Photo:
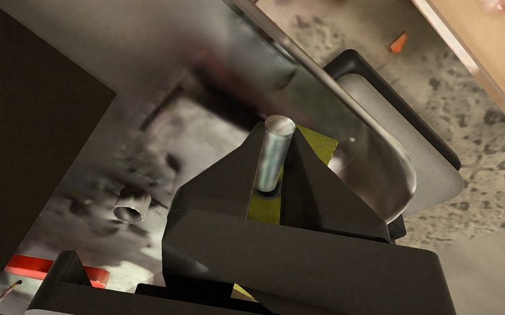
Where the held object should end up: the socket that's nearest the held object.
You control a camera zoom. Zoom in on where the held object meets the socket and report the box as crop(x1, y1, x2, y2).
crop(210, 110, 320, 220)
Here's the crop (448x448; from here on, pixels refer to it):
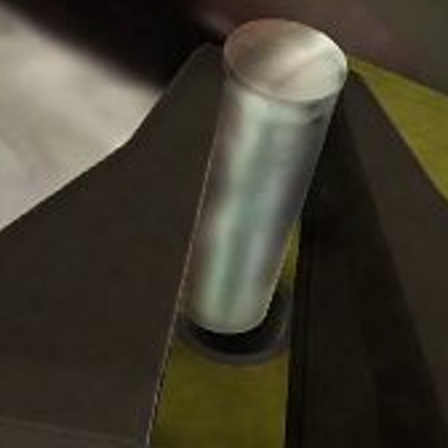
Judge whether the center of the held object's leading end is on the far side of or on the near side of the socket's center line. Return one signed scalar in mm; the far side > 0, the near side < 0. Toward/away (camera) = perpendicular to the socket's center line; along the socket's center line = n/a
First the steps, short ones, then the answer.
Leading end at (222, 300), socket at (233, 310)
Gap along the axis ≈ 2.0 mm
Pushed straight in, it lands at (219, 309)
Its miss has a component of 2.9 px to the near side
Scale that way ≈ 5.92 px/mm
Offset = 2.9 / 5.92 = 0.5 mm
So: -0.5
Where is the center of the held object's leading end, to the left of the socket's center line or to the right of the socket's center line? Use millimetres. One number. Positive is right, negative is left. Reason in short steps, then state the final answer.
Leading end at (222, 300), socket at (233, 310)
Gap along the axis ≈ 2.0 mm
Pushed straight in, it lands at (219, 309)
Its miss has a component of 13.3 px left
Scale that way ≈ 7.7 px/mm
Offset = 13.3 / 7.7 = 1.7 mm
So: -1.7
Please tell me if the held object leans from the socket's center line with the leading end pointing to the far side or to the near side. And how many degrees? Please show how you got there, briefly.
Leading end at (222, 300)
30 mm back along its center line: (267, 129)
If it were straight, that would be at (265, 132)
The difference has a component of 3.4 px to the far side
At about 5.98 px/mm, that's 3.4 / 5.98 = 0.6 mm
Its tail end leans asin(0.6 / 30) = 1° that way, so its leading end points to the near side
So: 1° to the near side
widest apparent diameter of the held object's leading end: 92 px
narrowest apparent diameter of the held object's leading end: 69 px
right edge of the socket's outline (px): (286, 325)
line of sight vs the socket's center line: 40°
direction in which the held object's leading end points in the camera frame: [-0.15, 0.70, 0.70]
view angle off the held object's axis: 42°
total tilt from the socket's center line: 1°
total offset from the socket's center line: 1.8 mm
